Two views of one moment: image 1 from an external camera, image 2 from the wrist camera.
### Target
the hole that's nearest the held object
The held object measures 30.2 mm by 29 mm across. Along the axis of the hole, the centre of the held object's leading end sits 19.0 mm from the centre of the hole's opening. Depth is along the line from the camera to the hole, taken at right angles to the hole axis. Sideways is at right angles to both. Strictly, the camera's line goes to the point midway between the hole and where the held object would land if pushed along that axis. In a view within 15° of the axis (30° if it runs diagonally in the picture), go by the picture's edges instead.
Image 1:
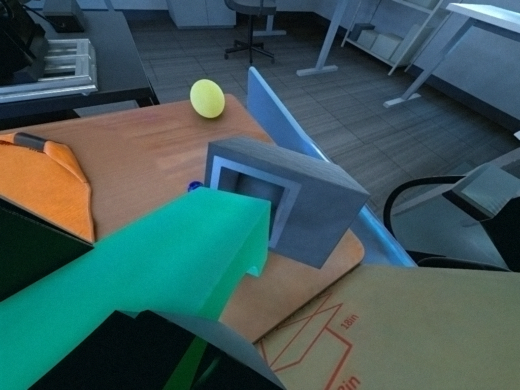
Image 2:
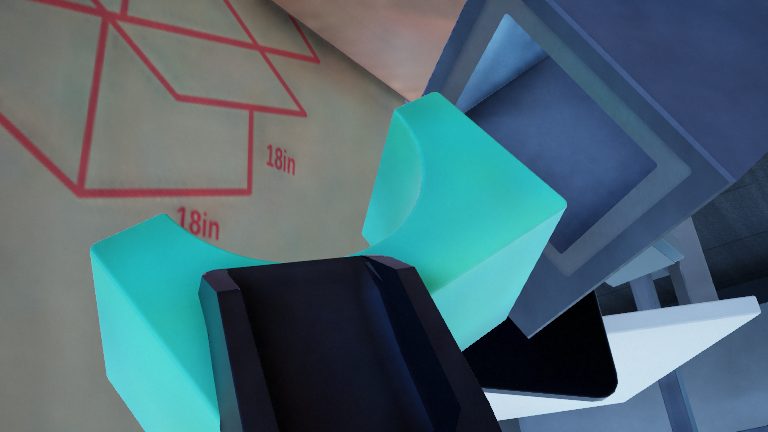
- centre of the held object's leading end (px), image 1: (235, 222)
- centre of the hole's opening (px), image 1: (247, 206)
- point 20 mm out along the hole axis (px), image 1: (234, 228)
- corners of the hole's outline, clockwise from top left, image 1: (221, 165), (290, 189), (269, 241), (212, 220)
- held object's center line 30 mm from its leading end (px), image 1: (177, 289)
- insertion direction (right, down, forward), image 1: [0.20, -0.41, 0.89]
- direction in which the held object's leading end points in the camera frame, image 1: [0.36, -0.42, 0.83]
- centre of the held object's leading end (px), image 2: (473, 208)
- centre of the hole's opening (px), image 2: (536, 144)
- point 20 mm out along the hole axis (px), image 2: (459, 201)
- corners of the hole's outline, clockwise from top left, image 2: (506, 12), (658, 165), (561, 254), (442, 127)
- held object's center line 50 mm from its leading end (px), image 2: (221, 356)
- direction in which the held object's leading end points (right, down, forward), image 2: [0.73, -0.40, 0.55]
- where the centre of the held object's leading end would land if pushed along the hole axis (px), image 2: (546, 152)
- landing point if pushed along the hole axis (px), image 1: (247, 202)
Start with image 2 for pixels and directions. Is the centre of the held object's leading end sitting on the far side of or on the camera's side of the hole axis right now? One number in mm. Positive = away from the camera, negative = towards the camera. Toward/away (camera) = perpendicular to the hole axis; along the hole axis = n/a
-1
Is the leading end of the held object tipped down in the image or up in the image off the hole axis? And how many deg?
down, 6°
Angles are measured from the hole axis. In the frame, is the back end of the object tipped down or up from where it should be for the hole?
up
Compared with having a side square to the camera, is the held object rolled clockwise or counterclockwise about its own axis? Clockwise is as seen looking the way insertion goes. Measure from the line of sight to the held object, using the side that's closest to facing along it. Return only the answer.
counterclockwise
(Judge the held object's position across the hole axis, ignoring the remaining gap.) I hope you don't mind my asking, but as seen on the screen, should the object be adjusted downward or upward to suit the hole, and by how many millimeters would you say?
Upward, 2 mm
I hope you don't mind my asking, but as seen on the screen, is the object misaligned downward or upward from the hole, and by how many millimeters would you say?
Downward, 2 mm
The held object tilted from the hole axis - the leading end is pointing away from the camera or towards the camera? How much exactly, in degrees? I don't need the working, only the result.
away, 8°
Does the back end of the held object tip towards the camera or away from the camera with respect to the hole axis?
towards
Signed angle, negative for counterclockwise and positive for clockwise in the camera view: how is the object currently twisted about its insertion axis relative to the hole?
-13°
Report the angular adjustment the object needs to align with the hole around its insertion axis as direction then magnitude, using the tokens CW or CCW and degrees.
CW 13
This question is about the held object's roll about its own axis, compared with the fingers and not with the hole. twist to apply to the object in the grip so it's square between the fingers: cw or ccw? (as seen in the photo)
cw
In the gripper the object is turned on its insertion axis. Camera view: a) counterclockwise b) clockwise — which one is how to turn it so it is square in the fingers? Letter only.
b
